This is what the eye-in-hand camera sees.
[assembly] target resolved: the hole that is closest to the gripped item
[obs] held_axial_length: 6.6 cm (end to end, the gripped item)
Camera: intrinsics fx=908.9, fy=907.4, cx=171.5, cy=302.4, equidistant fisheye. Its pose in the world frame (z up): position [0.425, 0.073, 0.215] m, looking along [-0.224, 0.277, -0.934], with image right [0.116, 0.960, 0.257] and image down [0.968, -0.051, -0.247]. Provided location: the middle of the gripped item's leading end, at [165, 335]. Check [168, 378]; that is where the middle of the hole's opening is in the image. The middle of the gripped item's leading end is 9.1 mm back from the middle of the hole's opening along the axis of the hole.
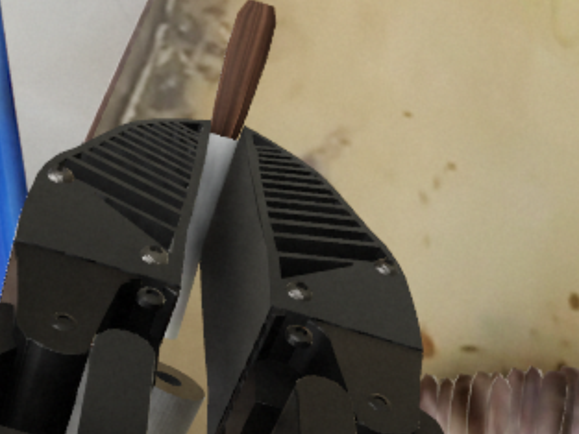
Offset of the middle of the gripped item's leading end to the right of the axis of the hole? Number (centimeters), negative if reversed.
-0.4
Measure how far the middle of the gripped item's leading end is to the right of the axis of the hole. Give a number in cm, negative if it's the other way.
-0.4
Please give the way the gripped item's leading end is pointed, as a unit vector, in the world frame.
[0.82, -0.23, -0.53]
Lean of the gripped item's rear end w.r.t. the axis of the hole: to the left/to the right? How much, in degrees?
left, 10°
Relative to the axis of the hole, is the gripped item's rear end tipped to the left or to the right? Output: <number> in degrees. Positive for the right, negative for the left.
-10
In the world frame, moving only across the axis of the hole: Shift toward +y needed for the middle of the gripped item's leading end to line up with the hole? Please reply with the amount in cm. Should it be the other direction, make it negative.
0.5
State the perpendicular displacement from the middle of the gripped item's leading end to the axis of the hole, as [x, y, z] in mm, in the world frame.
[0.7, 5.1, -2.7]
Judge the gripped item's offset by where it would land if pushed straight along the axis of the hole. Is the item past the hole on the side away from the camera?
No
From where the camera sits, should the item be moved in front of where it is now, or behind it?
behind
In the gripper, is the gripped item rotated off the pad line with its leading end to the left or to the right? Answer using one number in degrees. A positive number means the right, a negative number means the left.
0
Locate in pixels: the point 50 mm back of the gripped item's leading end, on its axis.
[237, 84]
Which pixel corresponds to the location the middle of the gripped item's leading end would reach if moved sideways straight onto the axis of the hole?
[187, 339]
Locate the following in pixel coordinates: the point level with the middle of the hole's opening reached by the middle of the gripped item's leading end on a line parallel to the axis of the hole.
[146, 374]
